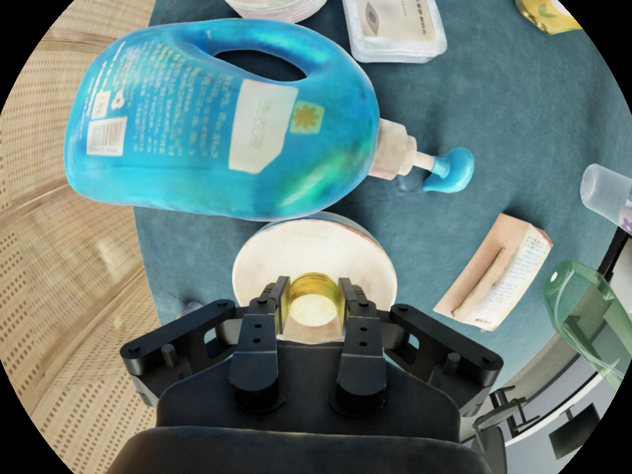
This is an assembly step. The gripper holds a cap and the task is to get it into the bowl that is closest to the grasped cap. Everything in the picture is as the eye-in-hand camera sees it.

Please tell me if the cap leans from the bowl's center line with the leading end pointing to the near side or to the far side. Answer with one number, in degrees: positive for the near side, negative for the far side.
0
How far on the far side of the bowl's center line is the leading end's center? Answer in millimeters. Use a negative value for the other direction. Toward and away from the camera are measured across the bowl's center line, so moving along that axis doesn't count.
-7.5
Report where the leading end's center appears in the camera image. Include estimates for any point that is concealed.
(313, 291)
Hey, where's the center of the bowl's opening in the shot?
(312, 297)
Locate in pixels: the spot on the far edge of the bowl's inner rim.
(305, 345)
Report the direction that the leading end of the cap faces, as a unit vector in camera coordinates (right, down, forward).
[0.01, -0.46, 0.89]
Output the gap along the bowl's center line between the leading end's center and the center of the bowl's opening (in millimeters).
1.4
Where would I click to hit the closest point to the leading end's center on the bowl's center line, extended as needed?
(312, 299)
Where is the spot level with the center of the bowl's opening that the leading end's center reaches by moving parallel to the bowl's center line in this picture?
(314, 289)
